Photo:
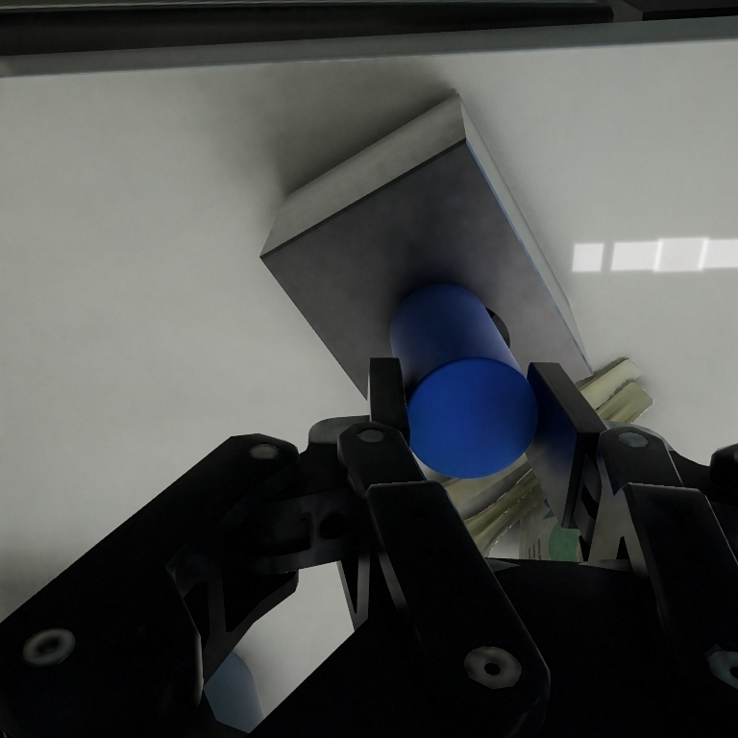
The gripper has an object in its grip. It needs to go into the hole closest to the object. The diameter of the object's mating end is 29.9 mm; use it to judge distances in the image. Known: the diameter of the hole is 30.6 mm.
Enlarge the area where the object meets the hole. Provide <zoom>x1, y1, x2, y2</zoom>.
<zoom>260, 220, 610, 570</zoom>
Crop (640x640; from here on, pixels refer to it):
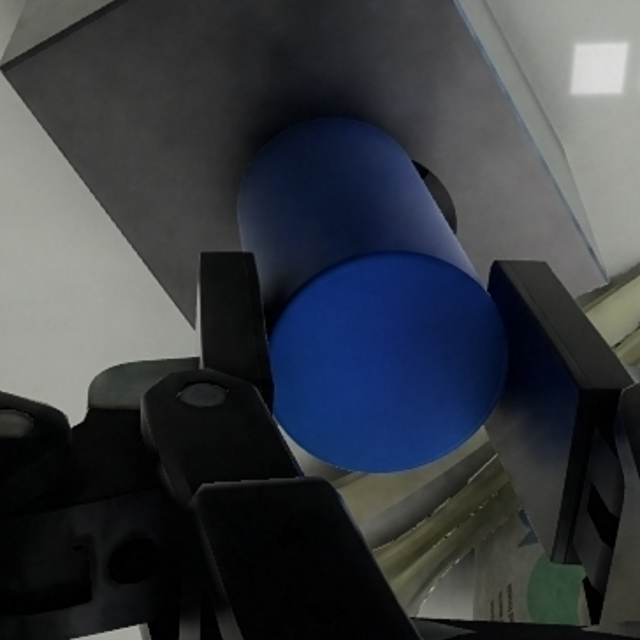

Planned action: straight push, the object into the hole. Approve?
No. Tilt the object's tail end 6 degrees left and 11 degrees farther from the camera, pivoting on its leading end. Shift the object 5.4 mm right and 7.1 mm farther from the camera. Then push it straight in.
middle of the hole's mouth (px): (363, 230)
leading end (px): (328, 205)
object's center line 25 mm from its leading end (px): (348, 263)
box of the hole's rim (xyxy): [271, 149, 456, 306]
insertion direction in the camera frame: [0.06, -0.55, 0.83]
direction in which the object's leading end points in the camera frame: [-0.02, -0.38, 0.93]
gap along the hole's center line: 3.1 mm
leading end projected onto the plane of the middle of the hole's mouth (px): (328, 196)
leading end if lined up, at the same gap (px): (364, 240)
